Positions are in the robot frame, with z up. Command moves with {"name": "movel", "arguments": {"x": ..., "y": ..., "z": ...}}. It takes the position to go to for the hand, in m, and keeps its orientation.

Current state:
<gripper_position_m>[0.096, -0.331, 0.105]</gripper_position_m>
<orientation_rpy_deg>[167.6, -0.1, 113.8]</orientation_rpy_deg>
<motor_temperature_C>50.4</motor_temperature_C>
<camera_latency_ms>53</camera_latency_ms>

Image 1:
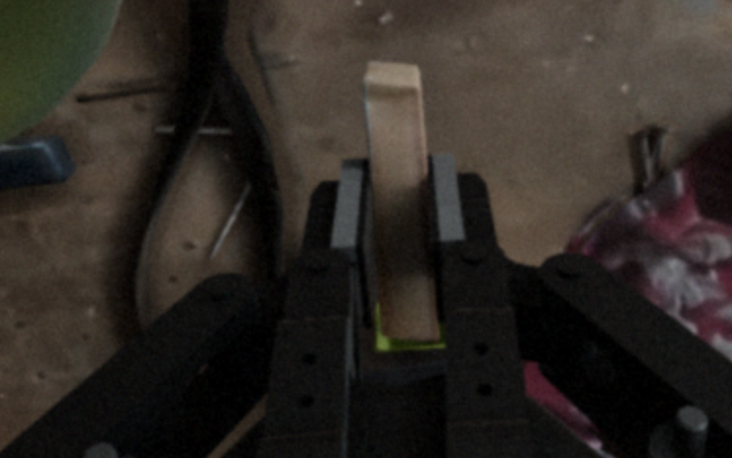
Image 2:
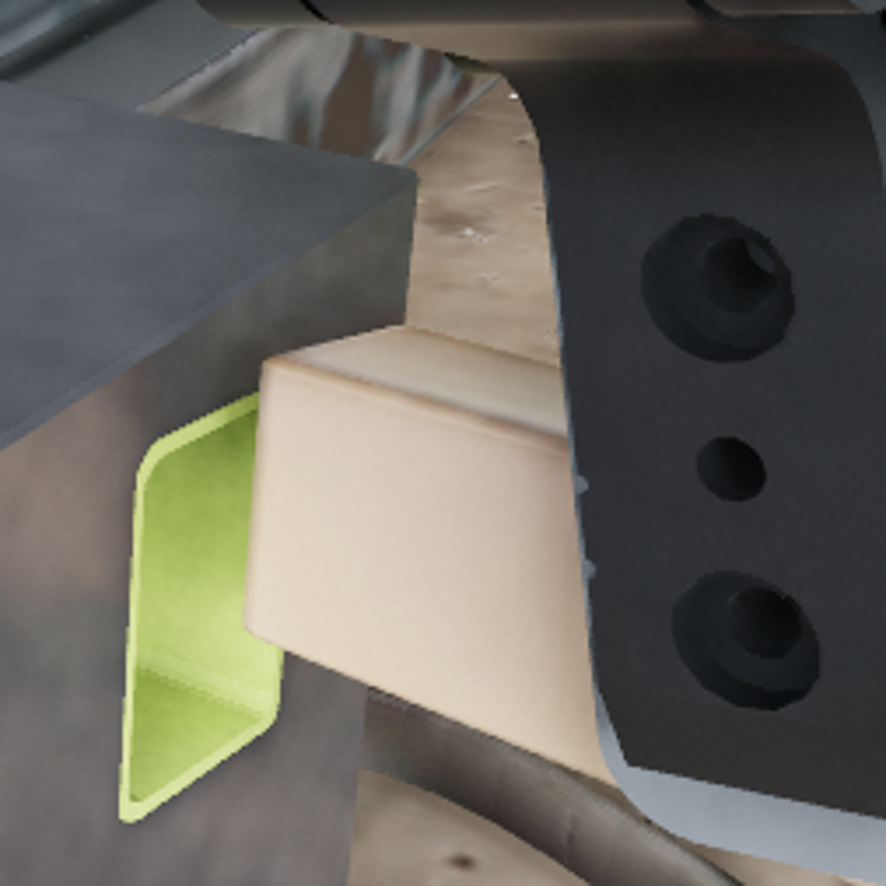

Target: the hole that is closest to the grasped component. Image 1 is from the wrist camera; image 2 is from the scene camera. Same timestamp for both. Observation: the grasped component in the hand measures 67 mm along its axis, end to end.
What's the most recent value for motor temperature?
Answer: 50.4 C
